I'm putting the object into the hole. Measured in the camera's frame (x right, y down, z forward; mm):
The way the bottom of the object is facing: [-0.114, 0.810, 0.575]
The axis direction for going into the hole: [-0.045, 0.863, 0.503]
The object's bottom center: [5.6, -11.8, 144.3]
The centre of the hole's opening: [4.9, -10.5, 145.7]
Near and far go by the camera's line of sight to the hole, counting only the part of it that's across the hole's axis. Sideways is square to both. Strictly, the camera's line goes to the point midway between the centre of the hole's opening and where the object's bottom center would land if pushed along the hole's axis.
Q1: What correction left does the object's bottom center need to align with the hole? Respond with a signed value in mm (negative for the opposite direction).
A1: 1
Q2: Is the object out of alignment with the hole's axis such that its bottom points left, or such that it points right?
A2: Left
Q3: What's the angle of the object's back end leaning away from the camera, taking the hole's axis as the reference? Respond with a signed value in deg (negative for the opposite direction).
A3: -5
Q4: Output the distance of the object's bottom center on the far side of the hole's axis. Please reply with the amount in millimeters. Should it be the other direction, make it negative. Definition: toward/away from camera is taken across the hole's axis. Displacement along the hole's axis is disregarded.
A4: 0
